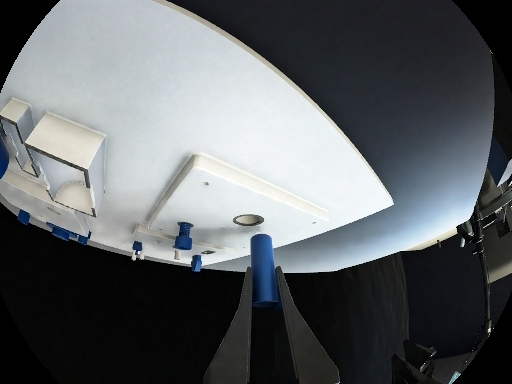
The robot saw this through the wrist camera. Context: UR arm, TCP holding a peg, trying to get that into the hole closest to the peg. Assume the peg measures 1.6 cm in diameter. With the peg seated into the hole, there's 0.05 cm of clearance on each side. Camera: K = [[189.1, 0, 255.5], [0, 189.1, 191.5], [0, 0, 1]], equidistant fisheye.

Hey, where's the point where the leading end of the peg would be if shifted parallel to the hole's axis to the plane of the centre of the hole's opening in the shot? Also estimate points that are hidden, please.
(260, 226)
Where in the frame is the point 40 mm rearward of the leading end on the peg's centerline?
(264, 291)
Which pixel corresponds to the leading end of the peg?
(261, 239)
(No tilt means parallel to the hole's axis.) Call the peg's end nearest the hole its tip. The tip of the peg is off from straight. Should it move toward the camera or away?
toward
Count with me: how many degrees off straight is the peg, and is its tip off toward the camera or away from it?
18 degrees, away from the camera.
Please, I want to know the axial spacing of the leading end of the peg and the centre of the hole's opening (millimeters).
10.0 mm
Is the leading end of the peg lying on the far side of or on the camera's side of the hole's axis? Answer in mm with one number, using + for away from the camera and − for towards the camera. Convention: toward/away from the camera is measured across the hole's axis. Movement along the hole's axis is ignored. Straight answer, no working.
+13.8
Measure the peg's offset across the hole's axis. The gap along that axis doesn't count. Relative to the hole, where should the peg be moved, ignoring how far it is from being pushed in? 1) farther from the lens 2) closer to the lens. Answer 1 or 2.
2
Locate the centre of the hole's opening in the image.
(248, 220)
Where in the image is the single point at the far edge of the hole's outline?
(249, 224)
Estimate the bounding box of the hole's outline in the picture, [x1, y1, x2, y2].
[236, 215, 260, 224]
